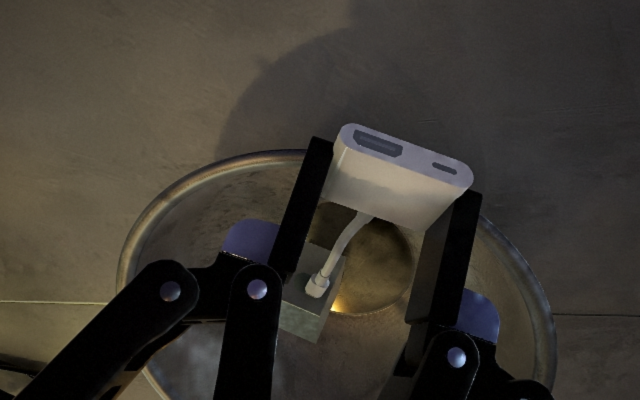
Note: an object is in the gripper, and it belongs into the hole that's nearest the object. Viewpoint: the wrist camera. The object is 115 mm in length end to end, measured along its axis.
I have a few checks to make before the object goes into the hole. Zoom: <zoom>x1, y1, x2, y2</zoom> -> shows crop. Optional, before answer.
<zoom>260, 250, 360, 350</zoom>
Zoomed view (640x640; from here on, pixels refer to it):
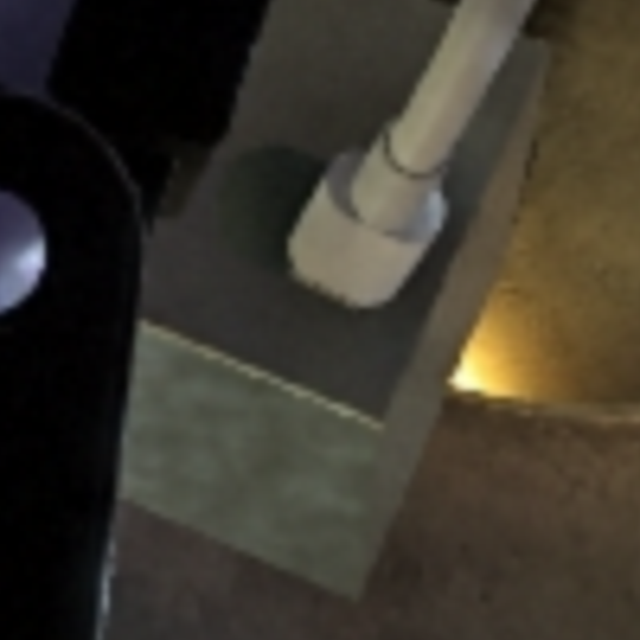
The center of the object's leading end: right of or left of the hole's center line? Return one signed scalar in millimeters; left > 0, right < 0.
-3
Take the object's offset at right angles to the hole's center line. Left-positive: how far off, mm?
-3 mm
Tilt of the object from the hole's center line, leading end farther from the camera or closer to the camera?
Farther
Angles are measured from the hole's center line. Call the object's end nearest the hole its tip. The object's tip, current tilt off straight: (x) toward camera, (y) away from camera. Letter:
y
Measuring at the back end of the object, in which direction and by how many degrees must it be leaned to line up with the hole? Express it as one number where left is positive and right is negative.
+11°
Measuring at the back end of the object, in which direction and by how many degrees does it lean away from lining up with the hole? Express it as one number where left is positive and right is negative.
-11°
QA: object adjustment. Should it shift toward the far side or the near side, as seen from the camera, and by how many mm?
Far side, 6 mm
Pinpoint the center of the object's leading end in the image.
[326, 290]
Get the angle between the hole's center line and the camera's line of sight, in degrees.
24°
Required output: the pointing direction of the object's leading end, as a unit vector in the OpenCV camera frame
[-0.23, 0.49, 0.84]
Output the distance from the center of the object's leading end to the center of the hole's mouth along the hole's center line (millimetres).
2 mm
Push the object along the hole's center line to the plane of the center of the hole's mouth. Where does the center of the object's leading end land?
[325, 299]
